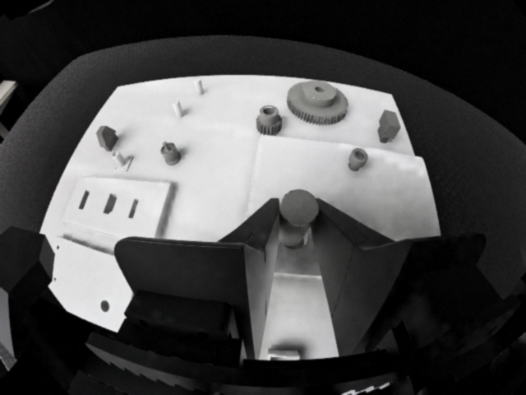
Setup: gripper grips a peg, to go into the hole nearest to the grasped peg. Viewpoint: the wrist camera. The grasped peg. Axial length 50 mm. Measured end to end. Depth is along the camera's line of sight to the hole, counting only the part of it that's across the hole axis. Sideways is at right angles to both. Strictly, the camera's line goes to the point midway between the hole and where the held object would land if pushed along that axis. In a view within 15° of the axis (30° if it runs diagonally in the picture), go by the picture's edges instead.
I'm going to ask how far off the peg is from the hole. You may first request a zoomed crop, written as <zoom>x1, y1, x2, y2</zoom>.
<zoom>230, 170, 330, 270</zoom>
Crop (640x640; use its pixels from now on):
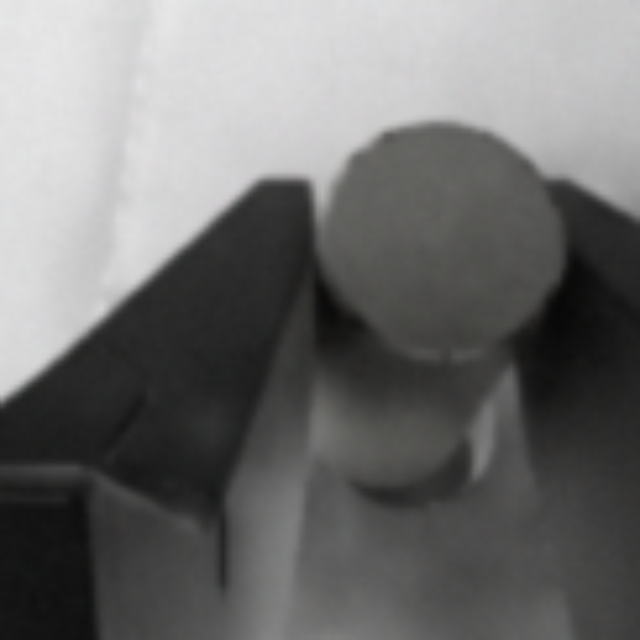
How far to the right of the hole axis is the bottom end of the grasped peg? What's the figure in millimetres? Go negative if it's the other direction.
-2.9
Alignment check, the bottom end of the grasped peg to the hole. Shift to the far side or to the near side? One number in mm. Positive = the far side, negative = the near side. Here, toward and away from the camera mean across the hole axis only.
-0.3
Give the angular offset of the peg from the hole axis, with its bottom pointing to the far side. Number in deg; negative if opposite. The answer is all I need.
4.7
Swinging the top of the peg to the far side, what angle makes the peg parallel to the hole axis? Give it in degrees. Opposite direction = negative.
4.7
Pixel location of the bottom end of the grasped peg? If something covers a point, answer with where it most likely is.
(384, 406)
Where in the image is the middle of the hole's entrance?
(410, 422)
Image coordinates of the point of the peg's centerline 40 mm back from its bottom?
(427, 281)
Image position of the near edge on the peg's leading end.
(356, 483)
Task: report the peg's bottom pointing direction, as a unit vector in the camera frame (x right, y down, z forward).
[0.04, 0.37, 0.93]
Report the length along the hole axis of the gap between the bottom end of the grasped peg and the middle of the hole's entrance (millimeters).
1.3 mm
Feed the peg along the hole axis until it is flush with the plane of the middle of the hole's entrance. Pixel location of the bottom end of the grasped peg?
(383, 410)
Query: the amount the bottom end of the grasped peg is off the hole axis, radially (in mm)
2.9 mm
